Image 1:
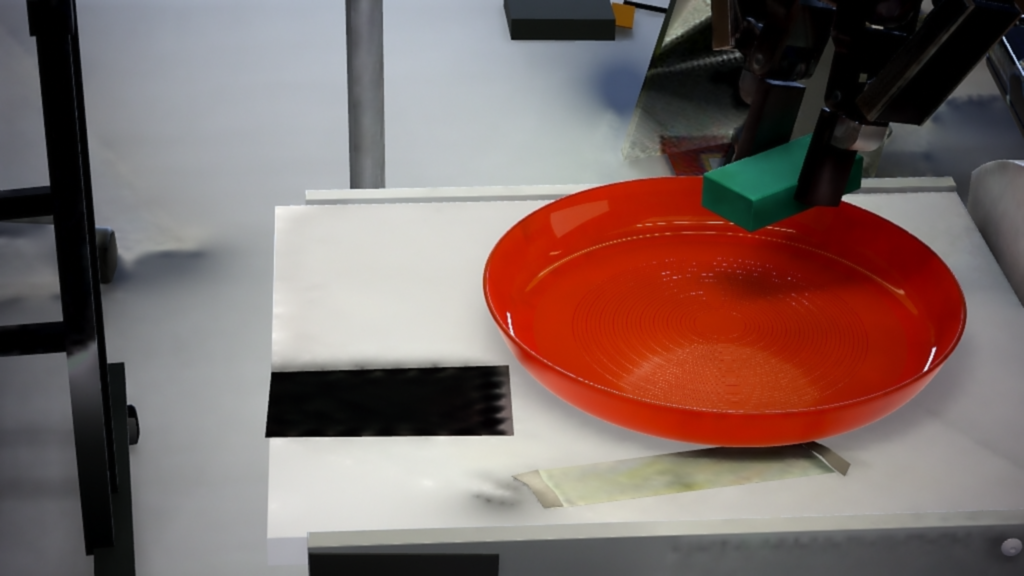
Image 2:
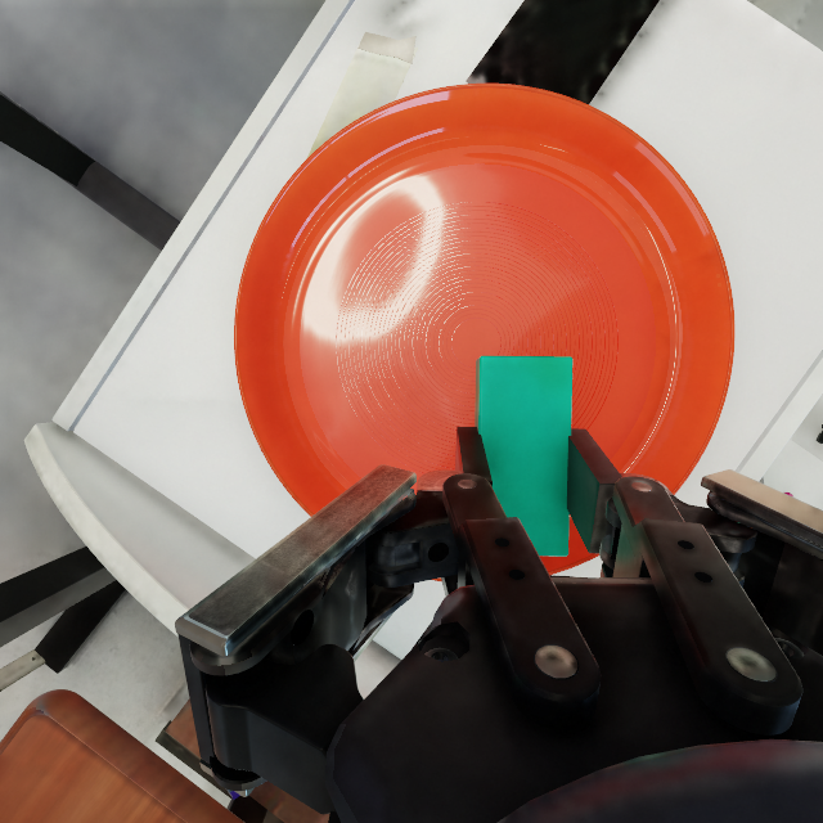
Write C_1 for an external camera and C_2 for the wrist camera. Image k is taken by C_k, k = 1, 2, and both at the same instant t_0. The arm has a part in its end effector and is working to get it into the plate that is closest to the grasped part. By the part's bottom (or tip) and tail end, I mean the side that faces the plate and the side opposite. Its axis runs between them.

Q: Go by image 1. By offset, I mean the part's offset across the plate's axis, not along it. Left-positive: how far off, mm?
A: -19.2 mm
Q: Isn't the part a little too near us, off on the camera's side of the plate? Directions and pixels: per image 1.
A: No
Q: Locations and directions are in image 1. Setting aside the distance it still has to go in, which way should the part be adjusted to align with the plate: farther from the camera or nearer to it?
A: Nearer
